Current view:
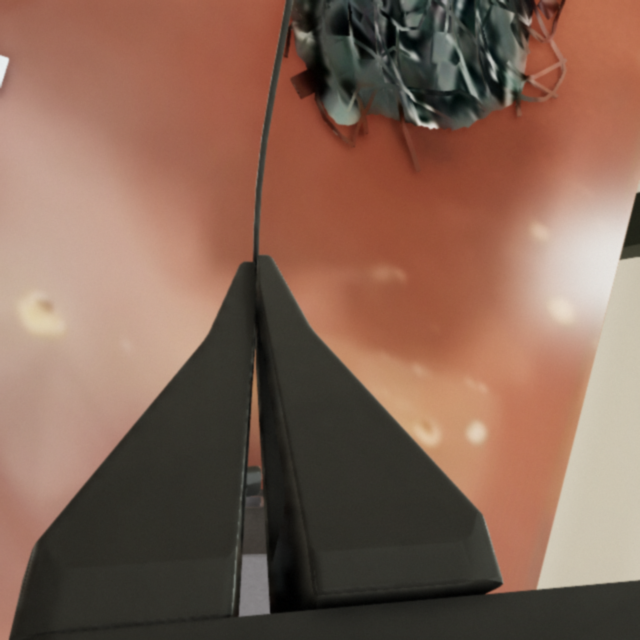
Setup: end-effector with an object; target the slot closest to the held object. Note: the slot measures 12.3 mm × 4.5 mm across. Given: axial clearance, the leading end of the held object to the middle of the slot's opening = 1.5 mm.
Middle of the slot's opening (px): (241,501)
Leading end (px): (242,494)
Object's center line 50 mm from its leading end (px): (253,366)
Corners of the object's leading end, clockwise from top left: (224,492), (258,488), (260,496), (225,500)
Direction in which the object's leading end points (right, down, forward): [-0.14, 0.86, 0.49]
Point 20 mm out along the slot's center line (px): (242,448)
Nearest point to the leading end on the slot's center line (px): (241,498)
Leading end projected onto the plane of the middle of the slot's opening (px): (242,498)
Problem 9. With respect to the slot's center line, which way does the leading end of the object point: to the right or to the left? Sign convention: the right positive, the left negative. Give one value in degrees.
-3
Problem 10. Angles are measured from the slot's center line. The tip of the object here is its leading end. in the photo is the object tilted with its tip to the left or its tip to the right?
left
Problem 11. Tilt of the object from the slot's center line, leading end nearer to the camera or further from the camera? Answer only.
Further
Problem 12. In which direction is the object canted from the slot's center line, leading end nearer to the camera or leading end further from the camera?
Further
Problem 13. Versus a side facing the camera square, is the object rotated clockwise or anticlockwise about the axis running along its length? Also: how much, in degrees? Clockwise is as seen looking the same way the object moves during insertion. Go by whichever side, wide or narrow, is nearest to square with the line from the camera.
Anticlockwise, 11°
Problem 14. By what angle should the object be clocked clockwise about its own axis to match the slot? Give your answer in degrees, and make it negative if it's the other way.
10
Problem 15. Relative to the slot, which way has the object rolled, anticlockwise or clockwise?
Anticlockwise
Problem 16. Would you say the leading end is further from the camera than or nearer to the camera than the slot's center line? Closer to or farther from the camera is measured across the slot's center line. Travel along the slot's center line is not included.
Further
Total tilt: 10°
